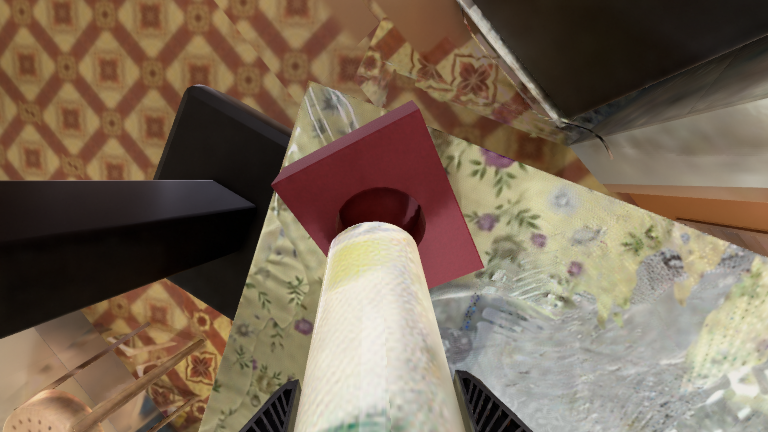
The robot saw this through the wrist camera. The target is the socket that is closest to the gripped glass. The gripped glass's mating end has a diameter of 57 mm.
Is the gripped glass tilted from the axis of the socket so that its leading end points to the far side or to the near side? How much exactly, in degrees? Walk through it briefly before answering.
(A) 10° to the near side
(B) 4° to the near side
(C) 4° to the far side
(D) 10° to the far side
Leading end at [373, 251]
50 mm back along its center line: [375, 326]
If it were straight, that would be at [374, 316]
The difference has a component of 12.3 px to the far side
At about 1.37 px/mm, that's 12.3 / 1.37 = 9.0 mm
Its tail end leans asin(9.0 / 50) = 10° that way, so its leading end points to the near side
=> A
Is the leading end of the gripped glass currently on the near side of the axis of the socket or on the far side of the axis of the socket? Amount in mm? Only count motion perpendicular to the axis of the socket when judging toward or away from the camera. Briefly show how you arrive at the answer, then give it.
Leading end at [373, 251], socket at [380, 228]
Gap along the axis ≈ 9.2 mm
Pushed straight in, it lands at [373, 243]
Its miss has a component of 14.7 px to the far side
Scale that way ≈ 1.27 px/mm
Offset = 14.7 / 1.27 = 11.6 mm
=> Far side, 11.6 mm
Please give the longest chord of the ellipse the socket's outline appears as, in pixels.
90 px
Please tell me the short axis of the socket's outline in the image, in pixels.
76 px
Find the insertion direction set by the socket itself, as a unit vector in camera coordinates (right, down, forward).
[-0.04, -0.51, 0.86]
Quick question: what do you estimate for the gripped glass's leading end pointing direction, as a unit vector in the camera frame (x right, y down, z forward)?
[-0.05, -0.65, 0.76]
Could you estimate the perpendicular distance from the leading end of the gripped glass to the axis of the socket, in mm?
12.8 mm
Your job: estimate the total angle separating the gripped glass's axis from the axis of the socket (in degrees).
10°
